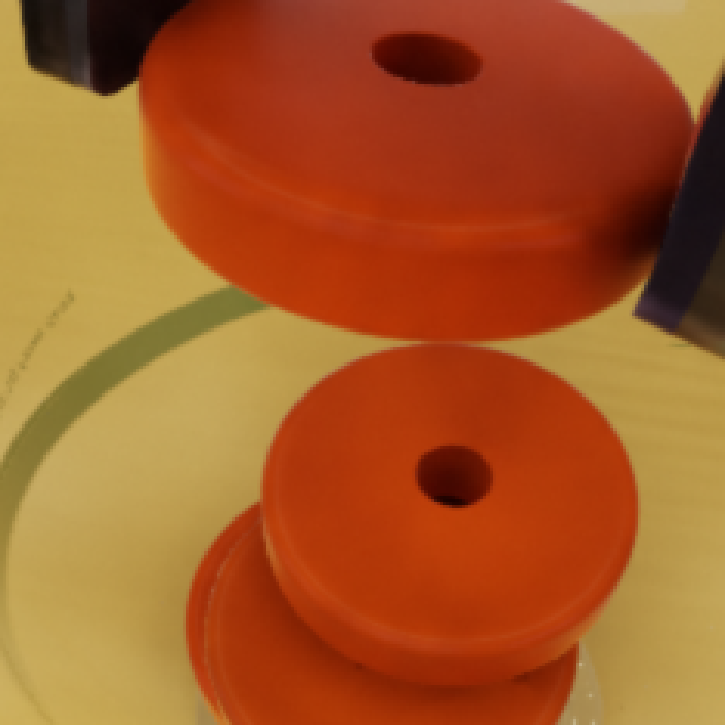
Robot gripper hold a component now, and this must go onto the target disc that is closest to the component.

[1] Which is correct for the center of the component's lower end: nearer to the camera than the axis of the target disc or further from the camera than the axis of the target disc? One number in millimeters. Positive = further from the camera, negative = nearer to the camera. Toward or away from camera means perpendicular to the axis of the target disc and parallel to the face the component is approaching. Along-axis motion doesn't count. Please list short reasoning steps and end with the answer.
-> Lower end at [410, 169], target disc at [454, 474]
Gap along the axis ≈ 34.7 mm
Pushed straight on, it lands at [392, 460]
Its miss has a component of 7.8 px further from the camera
Scale that way ≈ 8.19 px/mm
Offset = 7.8 / 8.19 = 1.0 mm
Final answer: 1.0
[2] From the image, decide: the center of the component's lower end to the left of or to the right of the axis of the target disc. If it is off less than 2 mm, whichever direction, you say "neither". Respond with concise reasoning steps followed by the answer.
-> Lower end at [410, 169], target disc at [454, 474]
Gap along the axis ≈ 34.7 mm
Pushed straight on, it lands at [392, 460]
Its miss has a component of 63.4 px to the left
Scale that way ≈ 10.2 px/mm
Offset = 63.4 / 10.2 = 6.2 mm
Final answer: Left
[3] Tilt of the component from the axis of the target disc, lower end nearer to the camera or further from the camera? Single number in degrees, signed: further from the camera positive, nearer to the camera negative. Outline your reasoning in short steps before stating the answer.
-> Lower end at [410, 169]
10 mm back along its center line: [429, 46]
If it were straight, that would be at [417, 47]
The difference has a component of 2.8 px further from the camera
At about 7.06 px/mm, that's 2.8 / 7.06 = 0.4 mm
Its tail end leans asin(0.4 / 10) = 2° that way, so its lower end points nearer to the camera
Final answer: -2
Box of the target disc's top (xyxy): [263, 336, 639, 648]
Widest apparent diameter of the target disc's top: 382 px
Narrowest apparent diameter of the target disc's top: 309 px
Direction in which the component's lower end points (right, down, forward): [-0.10, 0.67, 0.73]
